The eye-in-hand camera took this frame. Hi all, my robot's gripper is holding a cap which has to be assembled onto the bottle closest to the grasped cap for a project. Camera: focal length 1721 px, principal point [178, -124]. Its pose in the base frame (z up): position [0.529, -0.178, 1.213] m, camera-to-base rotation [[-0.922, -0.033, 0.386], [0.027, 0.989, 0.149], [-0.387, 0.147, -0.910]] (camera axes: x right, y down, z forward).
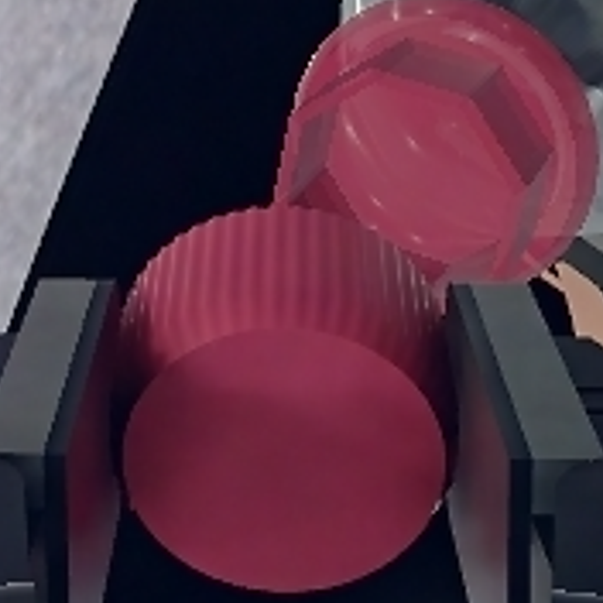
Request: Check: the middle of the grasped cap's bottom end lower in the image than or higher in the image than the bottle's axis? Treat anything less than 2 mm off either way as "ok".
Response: Lower

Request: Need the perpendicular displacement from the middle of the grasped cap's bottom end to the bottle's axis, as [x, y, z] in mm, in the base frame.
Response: [-8.6, -12.6, 0.0]

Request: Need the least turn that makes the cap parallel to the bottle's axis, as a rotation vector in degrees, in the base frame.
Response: [12, 19, 0]

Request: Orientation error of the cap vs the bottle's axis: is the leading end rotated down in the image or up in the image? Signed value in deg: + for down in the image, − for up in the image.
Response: -11

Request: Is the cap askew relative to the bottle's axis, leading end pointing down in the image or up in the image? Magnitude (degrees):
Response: Up, 11 deg

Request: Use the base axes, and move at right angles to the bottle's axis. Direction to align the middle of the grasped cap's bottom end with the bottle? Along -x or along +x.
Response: -x

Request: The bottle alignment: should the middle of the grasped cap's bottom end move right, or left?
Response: Right

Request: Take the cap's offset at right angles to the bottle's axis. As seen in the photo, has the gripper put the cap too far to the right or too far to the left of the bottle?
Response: It has put it too far to the left.
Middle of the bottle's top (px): [396, 197]
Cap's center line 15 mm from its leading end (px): [282, 456]
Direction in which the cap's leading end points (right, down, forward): [0.05, -0.35, 0.94]
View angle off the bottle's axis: 25 deg
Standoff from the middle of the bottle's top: 8.6 mm
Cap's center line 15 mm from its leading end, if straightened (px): [223, 418]
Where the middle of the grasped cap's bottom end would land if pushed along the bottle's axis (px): [311, 313]
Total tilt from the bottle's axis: 23 deg
